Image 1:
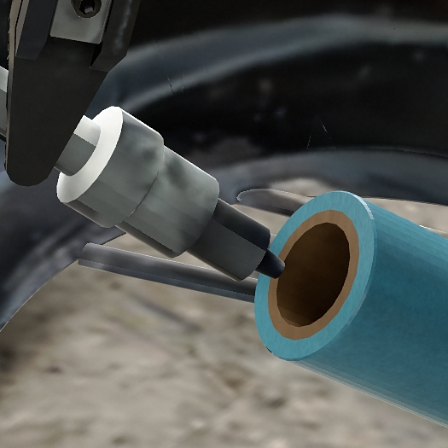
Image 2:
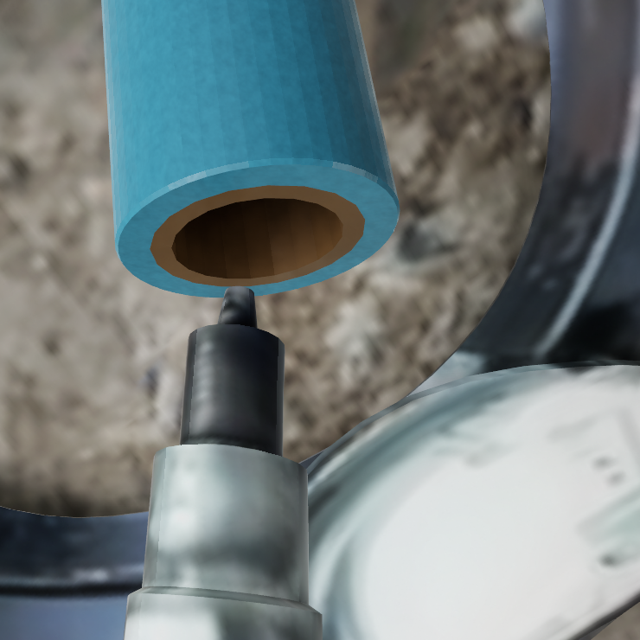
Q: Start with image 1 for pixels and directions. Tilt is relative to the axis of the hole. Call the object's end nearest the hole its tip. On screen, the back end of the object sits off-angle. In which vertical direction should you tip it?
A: Down
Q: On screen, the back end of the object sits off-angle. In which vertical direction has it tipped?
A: Up
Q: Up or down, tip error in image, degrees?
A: Down 7°
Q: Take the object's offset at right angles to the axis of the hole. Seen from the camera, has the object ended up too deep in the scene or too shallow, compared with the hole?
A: Too deep
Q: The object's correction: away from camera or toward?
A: Toward the camera.
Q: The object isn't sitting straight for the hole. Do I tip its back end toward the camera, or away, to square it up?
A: Toward
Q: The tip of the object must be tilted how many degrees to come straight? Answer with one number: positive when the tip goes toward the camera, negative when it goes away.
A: -7°
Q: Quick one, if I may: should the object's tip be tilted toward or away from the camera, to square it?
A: Away
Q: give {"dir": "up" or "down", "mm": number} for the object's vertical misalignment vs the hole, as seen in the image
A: {"dir": "down", "mm": 2}
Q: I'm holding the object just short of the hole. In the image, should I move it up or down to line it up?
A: up
